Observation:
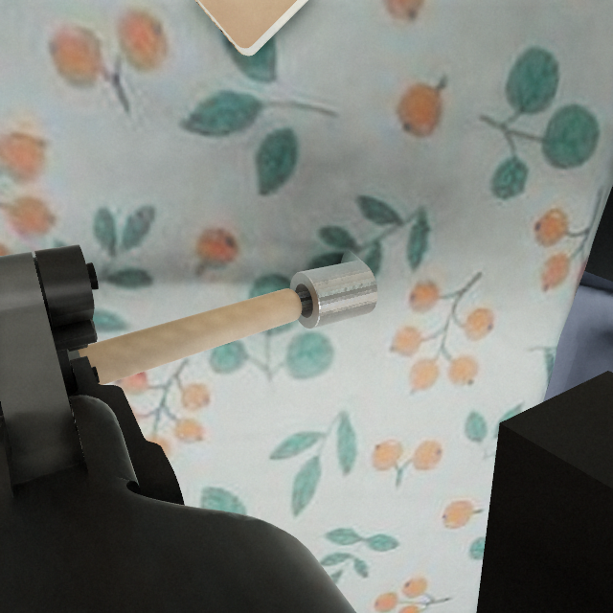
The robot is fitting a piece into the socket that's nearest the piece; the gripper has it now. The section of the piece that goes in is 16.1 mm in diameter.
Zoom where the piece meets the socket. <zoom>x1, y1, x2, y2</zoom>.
<zoom>160, 230, 330, 400</zoom>
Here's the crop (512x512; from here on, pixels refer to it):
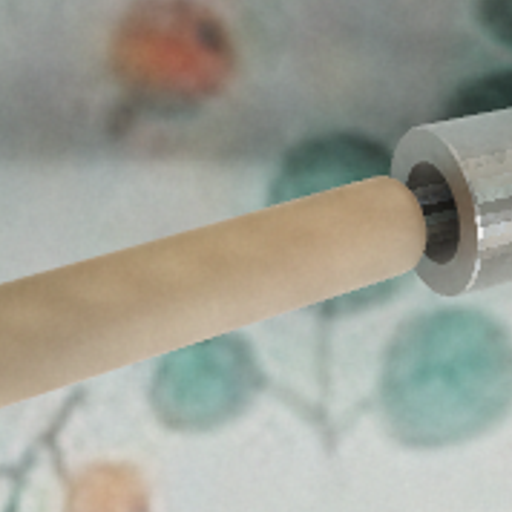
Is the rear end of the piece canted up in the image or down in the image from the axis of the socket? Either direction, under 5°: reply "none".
none
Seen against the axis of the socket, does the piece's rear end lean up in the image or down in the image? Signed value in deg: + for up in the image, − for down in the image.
-3
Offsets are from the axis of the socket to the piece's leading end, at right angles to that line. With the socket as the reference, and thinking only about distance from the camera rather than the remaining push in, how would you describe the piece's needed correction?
Closer to the camera
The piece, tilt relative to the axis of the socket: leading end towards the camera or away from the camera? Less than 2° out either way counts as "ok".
Away
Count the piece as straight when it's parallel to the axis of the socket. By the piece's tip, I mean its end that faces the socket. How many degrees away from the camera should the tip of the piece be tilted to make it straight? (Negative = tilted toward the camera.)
-6°
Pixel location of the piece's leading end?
(409, 218)
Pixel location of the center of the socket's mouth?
(431, 213)
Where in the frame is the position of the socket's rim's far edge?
(408, 218)
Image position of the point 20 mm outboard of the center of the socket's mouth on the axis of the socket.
(320, 239)
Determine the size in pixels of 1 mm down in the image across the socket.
6.2
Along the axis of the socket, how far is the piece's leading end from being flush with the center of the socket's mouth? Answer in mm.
2.1 mm
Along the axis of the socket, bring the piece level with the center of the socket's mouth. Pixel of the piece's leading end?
(420, 216)
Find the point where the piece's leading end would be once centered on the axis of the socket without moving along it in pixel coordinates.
(420, 215)
